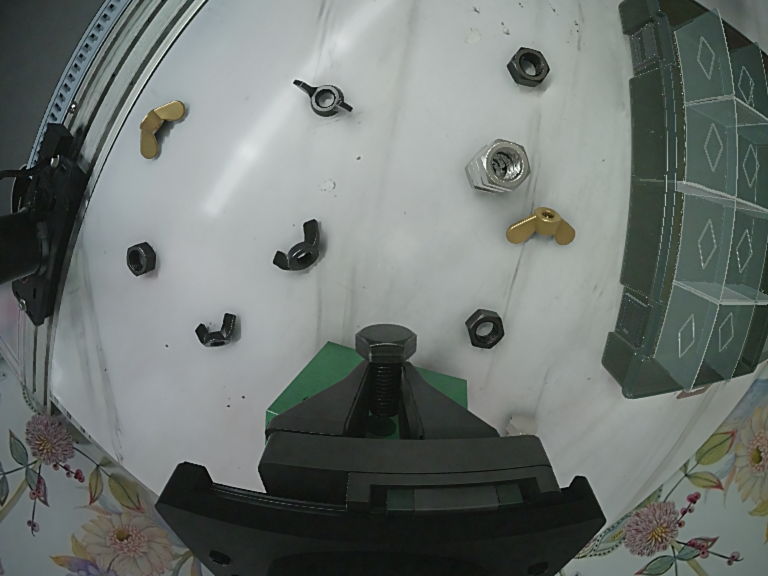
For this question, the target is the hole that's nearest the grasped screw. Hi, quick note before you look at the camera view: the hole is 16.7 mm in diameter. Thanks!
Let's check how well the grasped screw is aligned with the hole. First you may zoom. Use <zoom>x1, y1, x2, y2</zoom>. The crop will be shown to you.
<zoom>300, 290, 470, 460</zoom>
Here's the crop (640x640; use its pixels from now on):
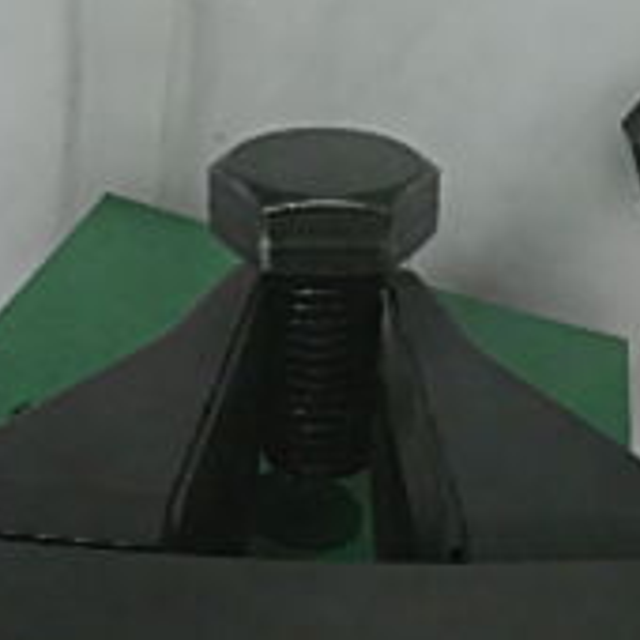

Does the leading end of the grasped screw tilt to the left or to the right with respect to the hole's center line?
Right

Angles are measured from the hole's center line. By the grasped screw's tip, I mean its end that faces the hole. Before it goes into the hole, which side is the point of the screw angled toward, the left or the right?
It's angled toward the right.

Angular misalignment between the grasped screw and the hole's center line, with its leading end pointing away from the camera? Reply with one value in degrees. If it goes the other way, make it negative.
-2

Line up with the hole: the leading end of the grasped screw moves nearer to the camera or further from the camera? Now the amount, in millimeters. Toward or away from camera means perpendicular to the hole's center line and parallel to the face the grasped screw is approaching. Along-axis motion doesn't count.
Further, 2.3 mm

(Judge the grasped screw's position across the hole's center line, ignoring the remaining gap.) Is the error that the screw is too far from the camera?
No

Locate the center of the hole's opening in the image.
[301, 509]

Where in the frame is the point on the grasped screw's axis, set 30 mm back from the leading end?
[326, 237]

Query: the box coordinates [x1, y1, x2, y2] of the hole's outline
[239, 469, 363, 552]

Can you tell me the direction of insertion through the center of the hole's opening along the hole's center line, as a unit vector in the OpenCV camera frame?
[-0.21, 0.94, 0.29]

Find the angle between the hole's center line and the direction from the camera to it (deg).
50°

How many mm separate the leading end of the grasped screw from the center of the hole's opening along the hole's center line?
11.7 mm

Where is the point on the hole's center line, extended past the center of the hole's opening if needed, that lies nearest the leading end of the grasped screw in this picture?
[320, 441]

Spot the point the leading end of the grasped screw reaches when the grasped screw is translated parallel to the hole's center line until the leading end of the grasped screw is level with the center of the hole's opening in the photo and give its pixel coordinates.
[302, 520]
